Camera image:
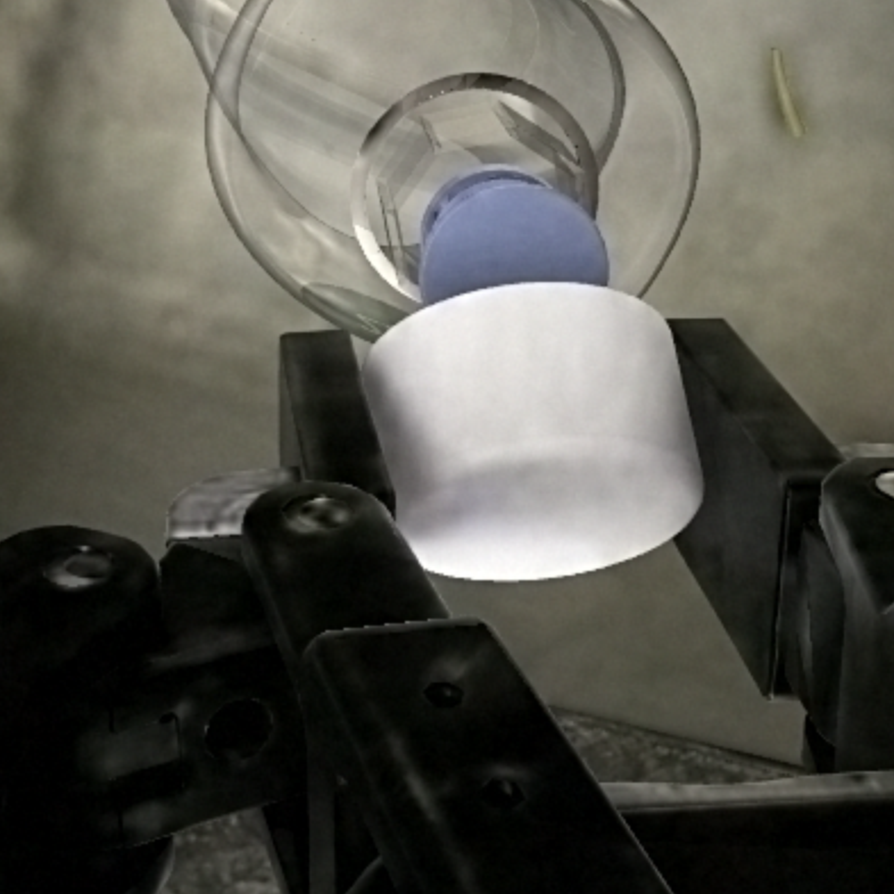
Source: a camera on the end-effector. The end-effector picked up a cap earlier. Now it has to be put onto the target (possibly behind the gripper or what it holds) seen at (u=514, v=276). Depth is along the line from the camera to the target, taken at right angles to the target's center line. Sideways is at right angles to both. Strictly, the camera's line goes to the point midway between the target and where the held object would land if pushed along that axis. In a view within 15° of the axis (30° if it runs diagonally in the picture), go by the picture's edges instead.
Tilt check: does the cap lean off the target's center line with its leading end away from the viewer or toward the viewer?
toward
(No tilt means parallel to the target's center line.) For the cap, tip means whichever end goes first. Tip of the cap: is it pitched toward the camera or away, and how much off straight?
Toward, 38°
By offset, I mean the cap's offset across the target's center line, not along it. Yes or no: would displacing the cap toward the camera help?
Yes
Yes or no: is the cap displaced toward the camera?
No
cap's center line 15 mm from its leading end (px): (537, 497)
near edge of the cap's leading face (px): (451, 295)
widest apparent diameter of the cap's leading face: 315 px
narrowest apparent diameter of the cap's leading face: 147 px
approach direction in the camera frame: [0.02, -0.25, 0.97]
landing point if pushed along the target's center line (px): (499, 328)
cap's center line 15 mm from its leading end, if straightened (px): (539, 420)
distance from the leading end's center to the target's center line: 6.1 mm
